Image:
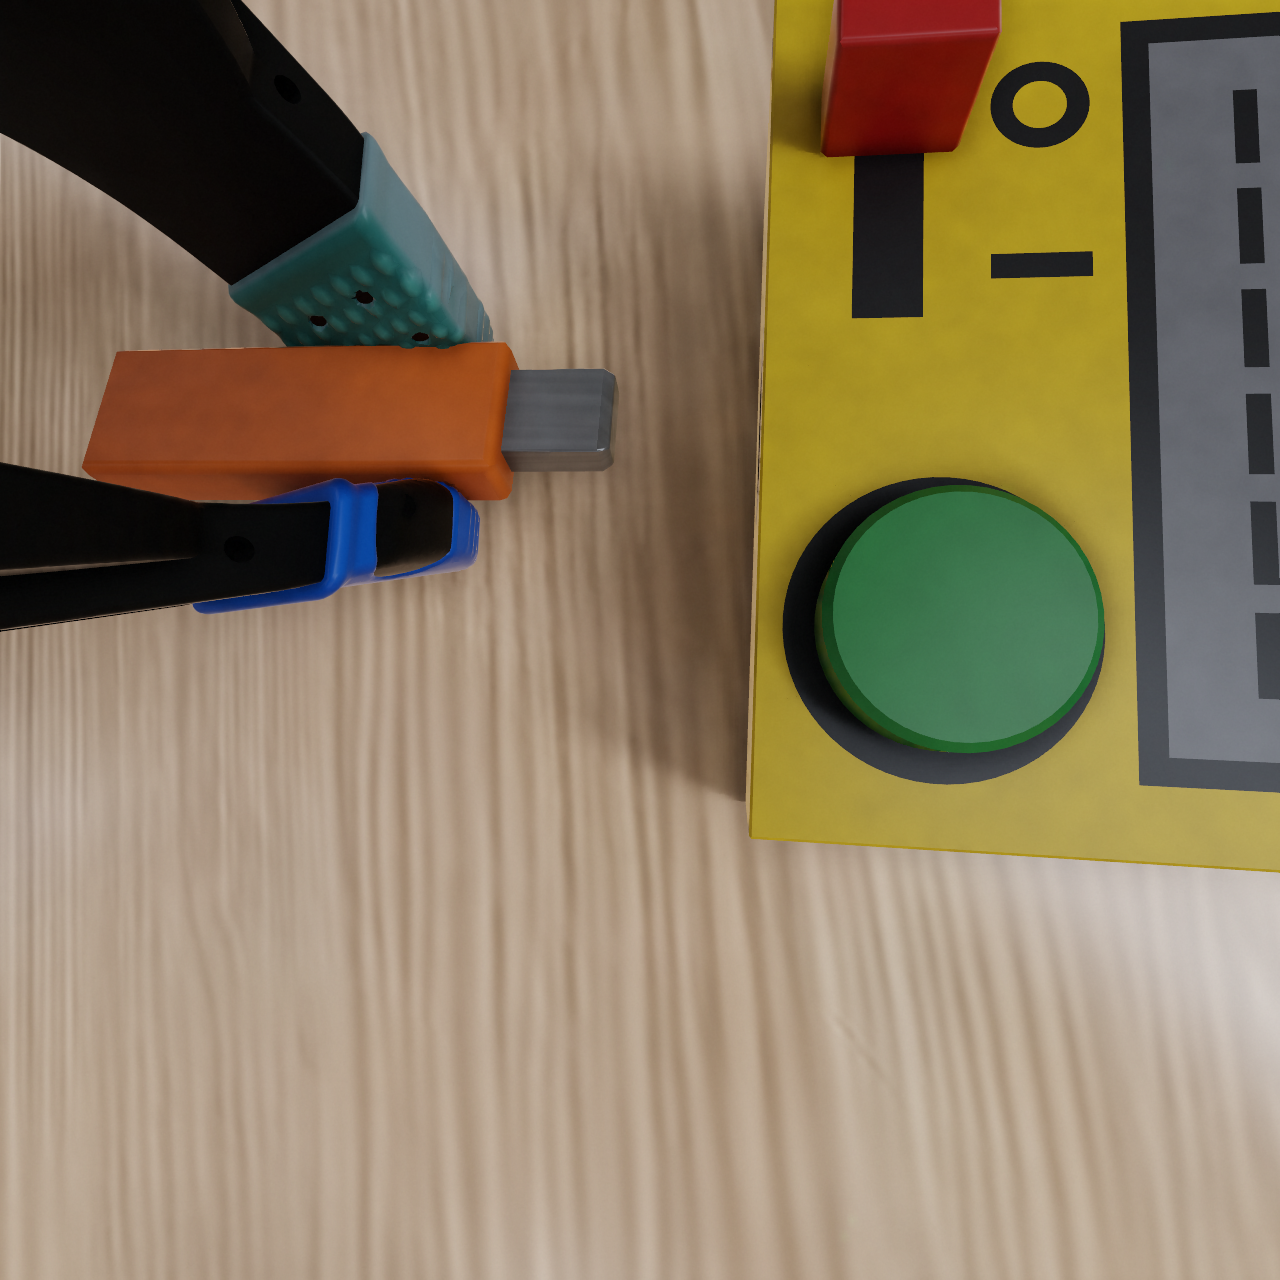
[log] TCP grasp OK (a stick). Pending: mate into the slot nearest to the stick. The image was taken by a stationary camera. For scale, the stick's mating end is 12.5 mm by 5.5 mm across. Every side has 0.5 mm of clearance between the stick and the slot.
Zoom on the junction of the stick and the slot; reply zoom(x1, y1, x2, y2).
zoom(190, 70, 840, 720)
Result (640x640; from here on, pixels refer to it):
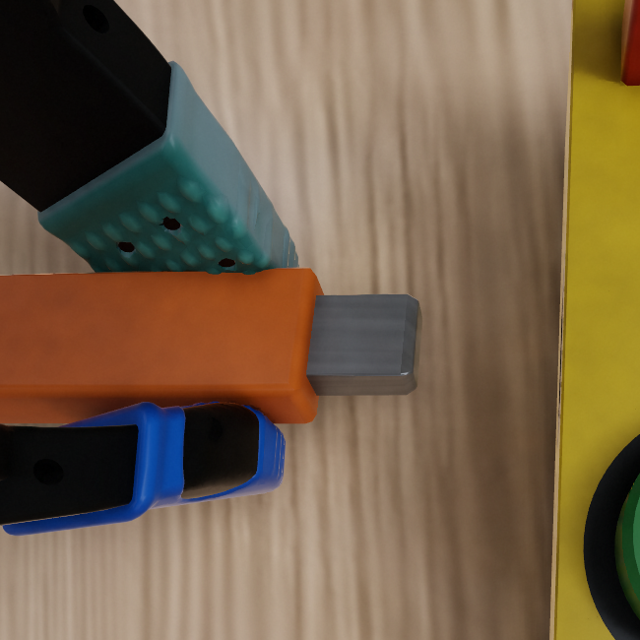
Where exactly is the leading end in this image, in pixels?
(418, 344)
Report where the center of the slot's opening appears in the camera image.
(561, 354)
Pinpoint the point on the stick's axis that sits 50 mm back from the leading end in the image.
(69, 348)
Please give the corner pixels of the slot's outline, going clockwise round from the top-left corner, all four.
(563, 290), (560, 397), (558, 415), (561, 315)
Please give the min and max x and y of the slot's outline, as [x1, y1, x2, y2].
[558, 290, 563, 415]
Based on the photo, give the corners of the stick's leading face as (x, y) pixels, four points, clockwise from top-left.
(418, 291), (424, 316), (418, 396), (412, 374)
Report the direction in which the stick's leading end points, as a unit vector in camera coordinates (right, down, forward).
[0.99, 0.02, -0.12]
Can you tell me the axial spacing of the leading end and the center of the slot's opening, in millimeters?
19 mm
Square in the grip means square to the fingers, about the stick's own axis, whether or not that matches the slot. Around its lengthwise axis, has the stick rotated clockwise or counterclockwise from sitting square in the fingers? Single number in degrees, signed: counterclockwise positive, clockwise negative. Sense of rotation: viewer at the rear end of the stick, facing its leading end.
10.2
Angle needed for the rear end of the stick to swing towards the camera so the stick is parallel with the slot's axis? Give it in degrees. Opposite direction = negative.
-0.4
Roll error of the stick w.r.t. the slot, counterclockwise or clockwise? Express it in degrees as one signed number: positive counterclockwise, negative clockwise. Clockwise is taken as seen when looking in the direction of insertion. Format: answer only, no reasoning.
10.9
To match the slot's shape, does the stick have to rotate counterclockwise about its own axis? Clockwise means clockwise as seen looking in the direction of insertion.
no
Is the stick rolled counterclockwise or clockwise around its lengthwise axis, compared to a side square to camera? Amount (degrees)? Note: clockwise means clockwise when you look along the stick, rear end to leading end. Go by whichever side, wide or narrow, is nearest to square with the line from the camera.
counterclockwise, 33.2°
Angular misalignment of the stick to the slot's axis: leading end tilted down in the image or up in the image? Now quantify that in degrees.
up, 0.4°
